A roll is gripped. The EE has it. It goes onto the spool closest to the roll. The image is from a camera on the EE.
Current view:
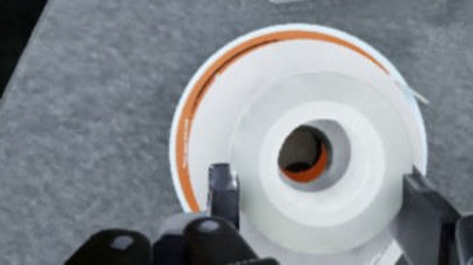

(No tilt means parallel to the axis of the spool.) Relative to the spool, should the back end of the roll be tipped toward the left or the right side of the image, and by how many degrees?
Toward the left side, 4 degrees
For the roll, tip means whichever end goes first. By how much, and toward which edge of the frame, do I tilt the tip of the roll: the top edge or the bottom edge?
12° toward the bottom edge
